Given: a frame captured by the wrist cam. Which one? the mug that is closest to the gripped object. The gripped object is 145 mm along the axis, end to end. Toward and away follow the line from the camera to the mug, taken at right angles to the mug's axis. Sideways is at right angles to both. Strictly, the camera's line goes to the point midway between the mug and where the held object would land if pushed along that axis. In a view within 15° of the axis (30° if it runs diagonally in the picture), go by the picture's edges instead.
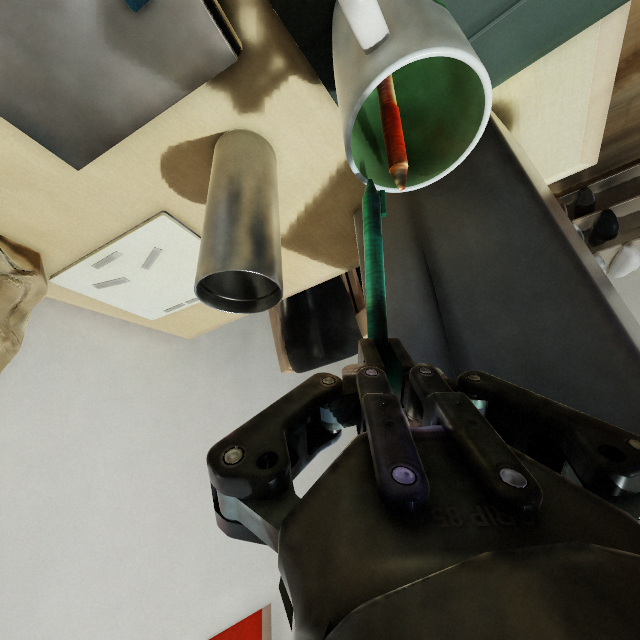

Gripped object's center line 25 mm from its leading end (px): [371, 213]
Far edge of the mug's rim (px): [423, 184]

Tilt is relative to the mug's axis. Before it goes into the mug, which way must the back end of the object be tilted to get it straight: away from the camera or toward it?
The back end must be tilted 8° toward the camera.

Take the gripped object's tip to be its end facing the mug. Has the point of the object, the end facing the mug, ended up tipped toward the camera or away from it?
Toward the camera

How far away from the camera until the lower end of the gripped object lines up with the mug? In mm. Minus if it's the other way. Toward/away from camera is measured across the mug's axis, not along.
-12.3
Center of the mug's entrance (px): [415, 136]
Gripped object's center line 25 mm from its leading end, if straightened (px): [375, 208]
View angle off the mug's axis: 38 degrees

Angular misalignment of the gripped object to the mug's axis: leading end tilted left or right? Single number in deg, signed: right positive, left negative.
8

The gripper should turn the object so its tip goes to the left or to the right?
So the tip goes to the left.
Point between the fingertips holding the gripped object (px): [378, 352]
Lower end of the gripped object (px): [370, 180]
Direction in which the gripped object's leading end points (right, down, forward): [0.00, -0.97, 0.25]
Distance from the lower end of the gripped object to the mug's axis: 34.8 mm
